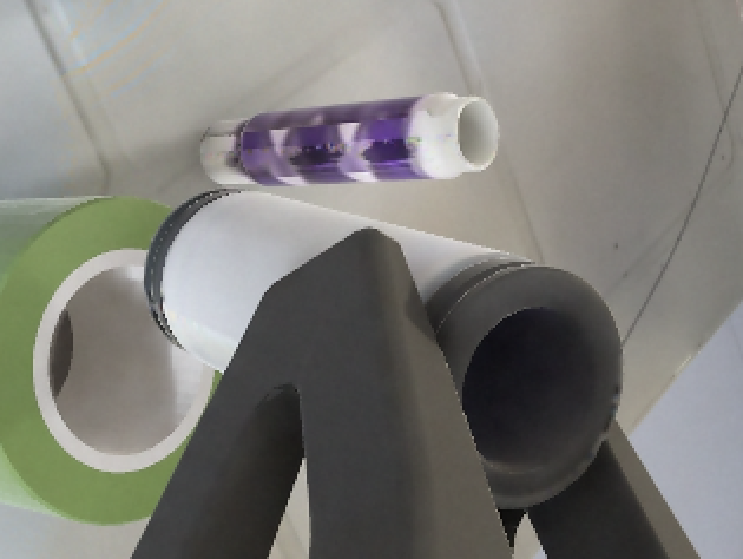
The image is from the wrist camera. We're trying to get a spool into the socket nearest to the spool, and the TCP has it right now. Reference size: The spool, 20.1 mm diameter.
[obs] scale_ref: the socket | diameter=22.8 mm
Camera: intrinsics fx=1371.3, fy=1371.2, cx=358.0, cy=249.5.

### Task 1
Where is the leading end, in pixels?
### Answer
(222, 272)
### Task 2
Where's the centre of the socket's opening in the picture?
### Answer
(129, 360)
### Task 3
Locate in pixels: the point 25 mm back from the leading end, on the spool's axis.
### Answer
(331, 314)
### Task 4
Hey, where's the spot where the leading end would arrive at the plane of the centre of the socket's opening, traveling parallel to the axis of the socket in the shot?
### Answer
(148, 271)
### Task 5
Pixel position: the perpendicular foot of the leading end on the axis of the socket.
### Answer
(203, 367)
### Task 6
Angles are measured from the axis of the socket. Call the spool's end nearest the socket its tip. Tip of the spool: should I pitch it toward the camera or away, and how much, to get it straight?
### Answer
Toward, 13.7°
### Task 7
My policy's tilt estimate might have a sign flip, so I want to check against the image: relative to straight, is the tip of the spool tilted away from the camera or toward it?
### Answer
The tip is tilted away from the camera.
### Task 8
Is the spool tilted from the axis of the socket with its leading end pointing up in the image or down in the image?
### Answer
Up
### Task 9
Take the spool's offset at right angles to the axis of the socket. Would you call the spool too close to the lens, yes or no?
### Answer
No
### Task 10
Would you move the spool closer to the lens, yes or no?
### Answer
Yes
